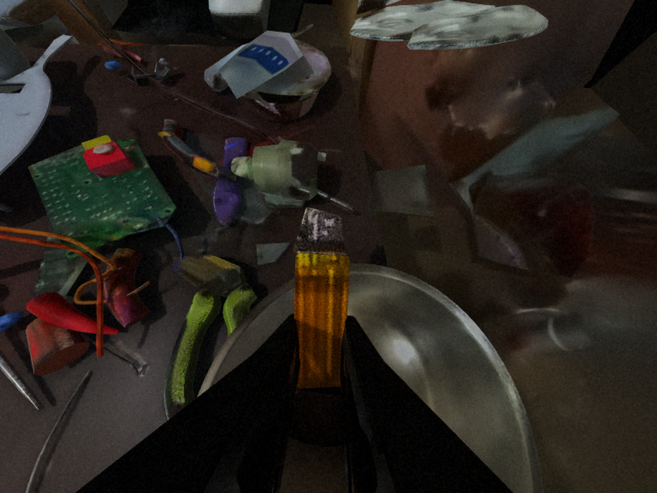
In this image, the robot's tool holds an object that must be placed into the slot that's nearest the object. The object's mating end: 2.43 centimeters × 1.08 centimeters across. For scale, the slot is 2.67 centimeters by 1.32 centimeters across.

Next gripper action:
Tilt the object's rear end 3 degrees farther from the camera, pivoting on its leading end. Twist it 7 degrees clockwise, as seen from its rear end. Move the object 4 mm right and 5 mm farther from the camera. Then guide it straight in.

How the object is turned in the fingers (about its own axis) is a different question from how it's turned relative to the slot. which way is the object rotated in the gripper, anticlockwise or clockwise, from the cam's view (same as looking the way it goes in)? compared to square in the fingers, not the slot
anticlockwise

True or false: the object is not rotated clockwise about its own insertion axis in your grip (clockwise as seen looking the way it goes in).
True

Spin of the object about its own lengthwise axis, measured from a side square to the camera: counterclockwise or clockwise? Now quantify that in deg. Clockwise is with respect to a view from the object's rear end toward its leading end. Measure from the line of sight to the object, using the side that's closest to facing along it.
Counterclockwise, 4 degrees

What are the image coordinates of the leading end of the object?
(316,380)

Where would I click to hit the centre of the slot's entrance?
(324,383)

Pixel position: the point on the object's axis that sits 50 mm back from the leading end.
(324,281)

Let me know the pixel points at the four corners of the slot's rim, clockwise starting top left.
(301,371), (350,376), (351,396), (296,390)

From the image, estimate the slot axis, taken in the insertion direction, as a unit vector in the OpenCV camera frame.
[-0.07, 1.00, 0.07]

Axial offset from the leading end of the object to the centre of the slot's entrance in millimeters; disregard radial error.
5 mm

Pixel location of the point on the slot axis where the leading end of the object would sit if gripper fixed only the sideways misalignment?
(325,374)

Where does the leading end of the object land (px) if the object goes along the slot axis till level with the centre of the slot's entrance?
(316,389)
